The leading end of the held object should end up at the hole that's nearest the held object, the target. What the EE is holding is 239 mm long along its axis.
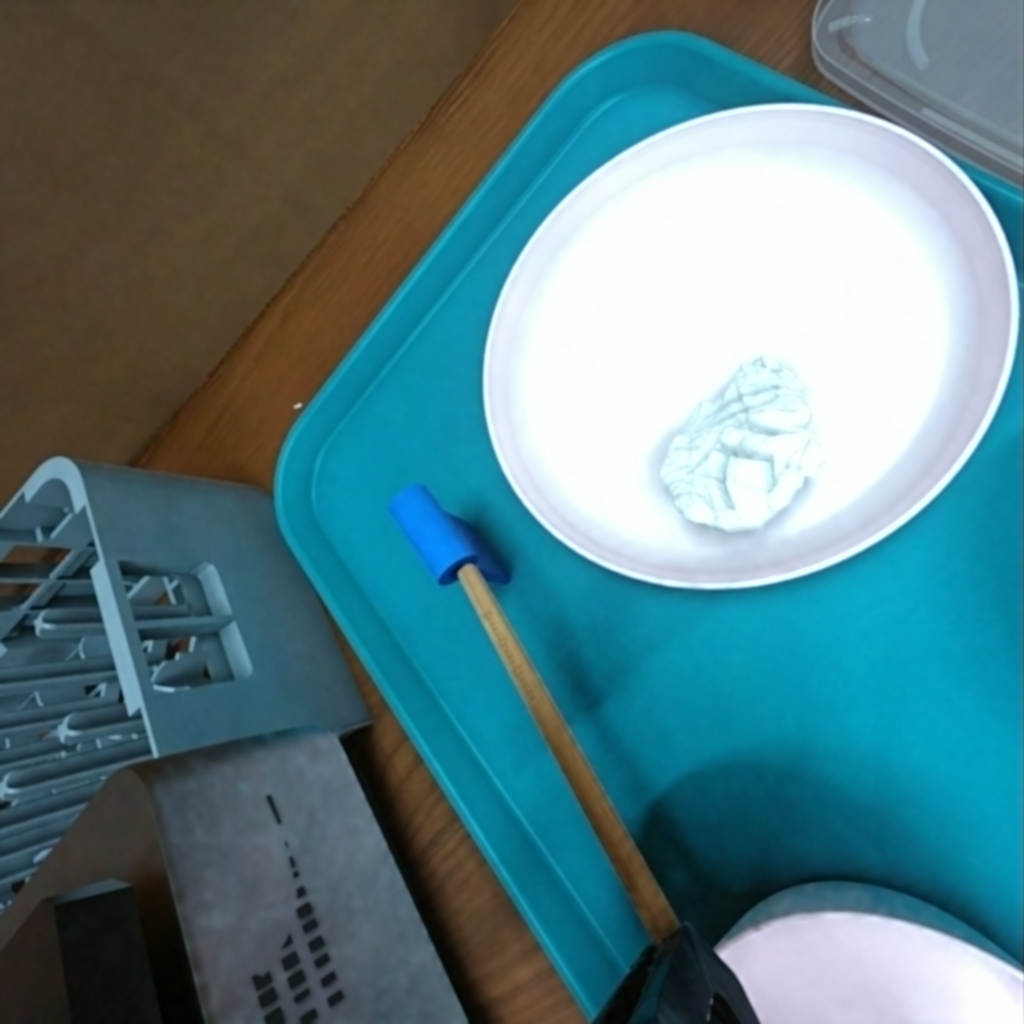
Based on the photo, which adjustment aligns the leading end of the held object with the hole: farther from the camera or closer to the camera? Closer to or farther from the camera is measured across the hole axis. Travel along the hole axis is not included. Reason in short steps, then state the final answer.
Leading end at (466, 570), hole at (458, 570)
Gap along the axis ≈ 3.4 mm
Pushed straight in, it lands at (461, 562)
Its miss has a component of 4.3 px closer to the camera
Scale that way ≈ 0.99 px/mm
Offset = 4.3 / 0.99 = 4.3 mm
Final answer: farther

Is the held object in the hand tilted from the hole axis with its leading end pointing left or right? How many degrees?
right, 6°

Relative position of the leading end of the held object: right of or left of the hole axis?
right

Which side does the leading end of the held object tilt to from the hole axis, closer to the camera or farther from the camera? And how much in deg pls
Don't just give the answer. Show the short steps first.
If it were straight, the held object would be seen about 69° from end-on
It's seen about 52° from end-on
Its back end leans 69 - 52 = 17° closer to the camera, so its leading end points farther from the camera
Final answer: farther, 17°
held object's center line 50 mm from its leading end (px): (528, 683)
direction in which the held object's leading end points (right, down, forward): [-0.43, -0.62, 0.65]
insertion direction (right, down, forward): [-0.58, -0.72, 0.39]
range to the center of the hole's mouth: 21.1 cm
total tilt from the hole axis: 18°
